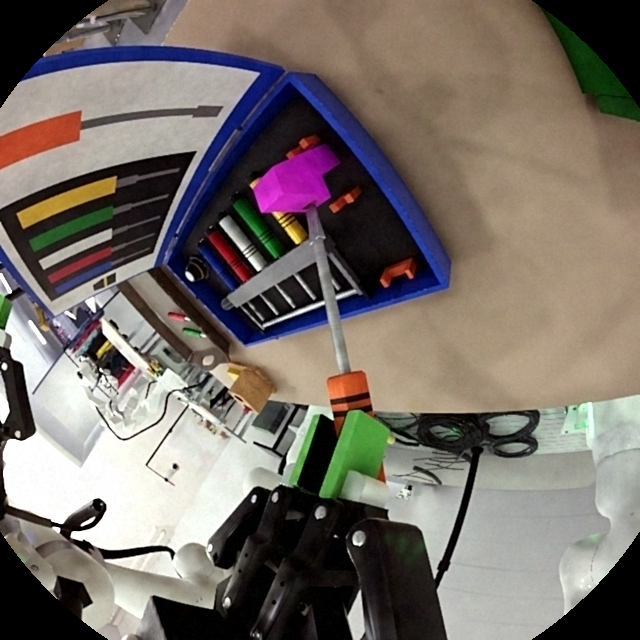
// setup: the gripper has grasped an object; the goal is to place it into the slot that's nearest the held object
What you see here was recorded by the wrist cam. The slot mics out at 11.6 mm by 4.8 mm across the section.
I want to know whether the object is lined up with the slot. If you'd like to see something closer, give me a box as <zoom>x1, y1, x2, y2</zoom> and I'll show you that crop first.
<zoom>280, 170, 380, 270</zoom>
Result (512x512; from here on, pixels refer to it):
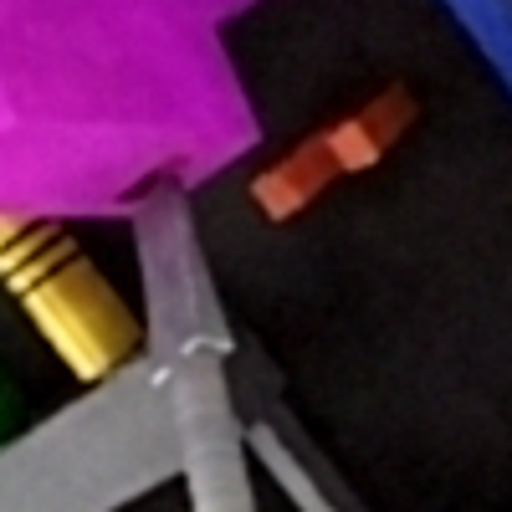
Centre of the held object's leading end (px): (155, 192)
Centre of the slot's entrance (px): (153, 179)
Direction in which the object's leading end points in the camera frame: [-0.18, -0.94, 0.28]
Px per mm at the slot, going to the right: 8.3
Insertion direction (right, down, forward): [-0.35, -0.94, -0.05]
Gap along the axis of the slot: 0.002 m
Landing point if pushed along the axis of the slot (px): (150, 180)
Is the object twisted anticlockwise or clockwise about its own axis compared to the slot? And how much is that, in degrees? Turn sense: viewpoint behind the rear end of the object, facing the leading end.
Can't tell exactly from this view: somewhere between 0.0 deg and 32.0 deg anticlockwise. I'd look again from closer, or from another side.
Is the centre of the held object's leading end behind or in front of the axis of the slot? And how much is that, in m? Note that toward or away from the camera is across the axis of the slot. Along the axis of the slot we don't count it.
0.000 m
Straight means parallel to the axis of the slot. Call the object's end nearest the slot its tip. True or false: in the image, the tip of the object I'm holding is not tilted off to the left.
True
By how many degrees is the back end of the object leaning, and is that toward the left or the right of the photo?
6.8°, toward the left.
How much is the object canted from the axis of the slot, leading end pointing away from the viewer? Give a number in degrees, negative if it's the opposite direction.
20.3
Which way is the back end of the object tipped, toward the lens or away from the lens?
Toward the lens
